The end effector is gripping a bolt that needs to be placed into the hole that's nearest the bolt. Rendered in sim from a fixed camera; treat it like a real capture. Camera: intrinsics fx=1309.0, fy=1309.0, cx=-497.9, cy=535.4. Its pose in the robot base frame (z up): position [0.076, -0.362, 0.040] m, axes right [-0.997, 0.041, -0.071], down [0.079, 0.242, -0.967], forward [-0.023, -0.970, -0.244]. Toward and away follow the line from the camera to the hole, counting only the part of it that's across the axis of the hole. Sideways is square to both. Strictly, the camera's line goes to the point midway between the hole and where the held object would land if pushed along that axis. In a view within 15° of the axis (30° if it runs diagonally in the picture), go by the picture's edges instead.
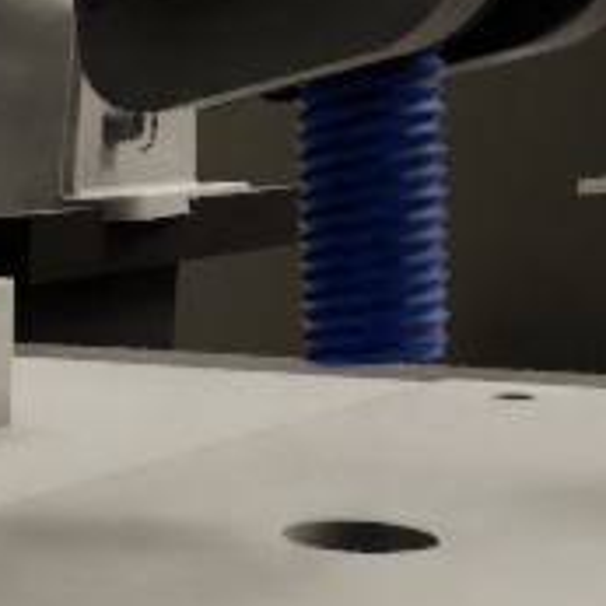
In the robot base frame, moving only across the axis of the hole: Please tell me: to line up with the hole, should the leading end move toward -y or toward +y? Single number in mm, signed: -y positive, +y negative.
0.0

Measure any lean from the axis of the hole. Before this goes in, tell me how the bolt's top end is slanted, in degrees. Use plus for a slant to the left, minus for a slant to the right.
+5°

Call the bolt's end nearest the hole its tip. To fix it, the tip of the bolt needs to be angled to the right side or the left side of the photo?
It needs to be angled to the left side.

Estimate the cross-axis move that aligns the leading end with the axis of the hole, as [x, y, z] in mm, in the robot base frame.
[0.1, 0.0, 0.0]

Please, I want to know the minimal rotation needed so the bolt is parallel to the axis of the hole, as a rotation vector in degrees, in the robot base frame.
[-4, -4, 0]

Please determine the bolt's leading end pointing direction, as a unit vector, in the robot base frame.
[-0.06, 0.07, -1.00]
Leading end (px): (373, 358)
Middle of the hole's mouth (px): (357, 534)
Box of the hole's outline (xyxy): [281, 519, 436, 552]
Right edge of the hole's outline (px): (437, 540)
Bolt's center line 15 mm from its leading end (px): (368, 123)
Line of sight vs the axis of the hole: 76°
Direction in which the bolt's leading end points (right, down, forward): [0.14, 0.97, 0.18]
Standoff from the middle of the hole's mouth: 12.0 mm
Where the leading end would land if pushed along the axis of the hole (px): (357, 534)
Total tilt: 6°
